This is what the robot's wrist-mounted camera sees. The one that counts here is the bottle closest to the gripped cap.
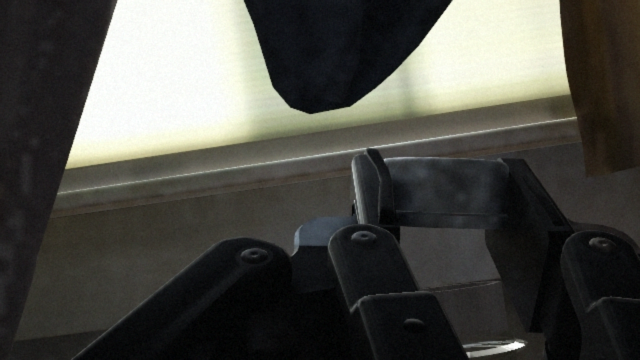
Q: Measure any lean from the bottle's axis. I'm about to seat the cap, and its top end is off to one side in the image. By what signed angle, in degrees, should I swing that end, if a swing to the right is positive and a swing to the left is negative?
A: -10°
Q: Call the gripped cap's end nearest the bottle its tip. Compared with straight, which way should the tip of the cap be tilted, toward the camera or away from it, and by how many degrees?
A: Toward the camera, 4°
